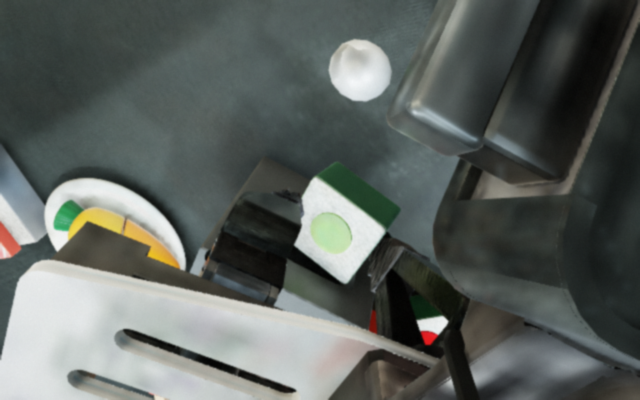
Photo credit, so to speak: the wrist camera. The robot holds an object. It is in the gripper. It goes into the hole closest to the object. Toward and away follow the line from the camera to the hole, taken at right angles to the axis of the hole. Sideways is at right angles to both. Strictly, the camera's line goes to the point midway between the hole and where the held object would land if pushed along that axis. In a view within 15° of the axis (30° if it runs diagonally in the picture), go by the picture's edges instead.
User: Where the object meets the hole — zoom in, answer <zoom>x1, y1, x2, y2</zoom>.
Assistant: <zoom>250, 160, 420, 330</zoom>
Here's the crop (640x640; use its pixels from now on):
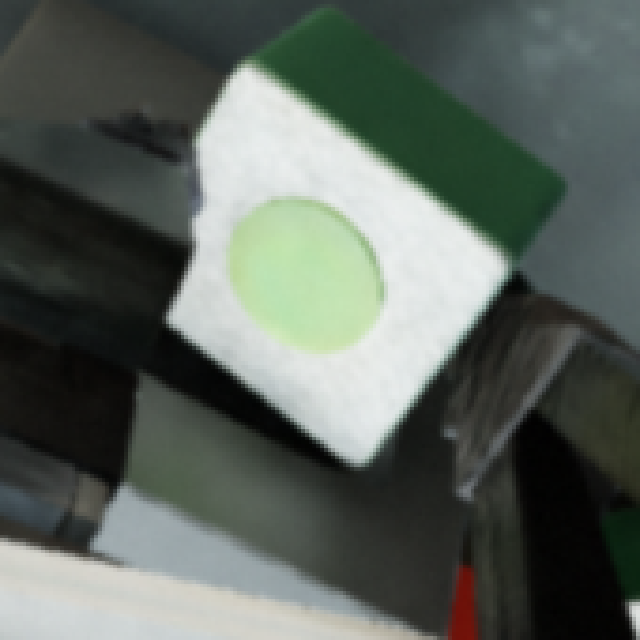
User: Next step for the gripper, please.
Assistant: Turn the object 16° counterclockwise, as seen from its tail end. Then guide it straight in.
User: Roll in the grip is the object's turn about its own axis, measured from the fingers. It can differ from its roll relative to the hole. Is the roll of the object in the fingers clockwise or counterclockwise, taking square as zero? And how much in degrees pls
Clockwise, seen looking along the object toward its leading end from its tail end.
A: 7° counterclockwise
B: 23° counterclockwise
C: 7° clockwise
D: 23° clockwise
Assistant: D
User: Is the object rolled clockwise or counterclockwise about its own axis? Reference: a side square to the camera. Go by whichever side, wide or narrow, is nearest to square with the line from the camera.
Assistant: clockwise
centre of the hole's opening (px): (259, 354)
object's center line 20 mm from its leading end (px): (345, 226)
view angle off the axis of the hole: 50°
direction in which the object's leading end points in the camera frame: [-0.43, 0.72, 0.55]
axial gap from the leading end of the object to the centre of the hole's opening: 3.6 mm
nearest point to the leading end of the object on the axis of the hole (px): (271, 335)
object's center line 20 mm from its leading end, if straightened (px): (344, 227)
